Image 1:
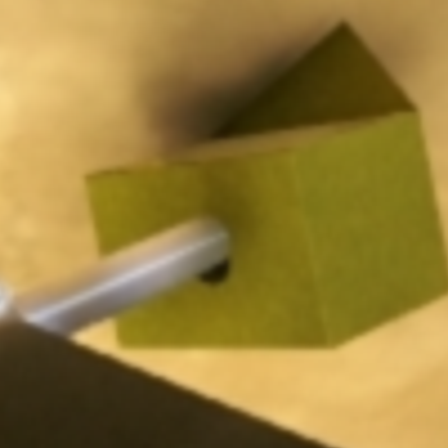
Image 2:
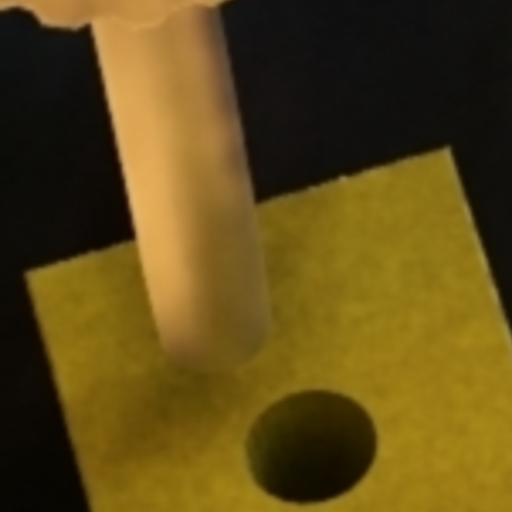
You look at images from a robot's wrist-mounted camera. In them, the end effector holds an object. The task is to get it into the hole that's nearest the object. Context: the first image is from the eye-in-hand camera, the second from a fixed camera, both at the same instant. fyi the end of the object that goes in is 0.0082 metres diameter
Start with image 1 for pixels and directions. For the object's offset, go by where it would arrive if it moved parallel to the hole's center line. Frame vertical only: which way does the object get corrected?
Toward the bottom
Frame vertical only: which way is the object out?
Toward the top
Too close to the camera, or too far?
Too close.
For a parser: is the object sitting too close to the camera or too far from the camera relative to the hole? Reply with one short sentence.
It is too close to the camera.
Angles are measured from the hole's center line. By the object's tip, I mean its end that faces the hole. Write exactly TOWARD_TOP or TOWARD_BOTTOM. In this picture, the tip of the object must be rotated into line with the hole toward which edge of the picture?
TOWARD_BOTTOM
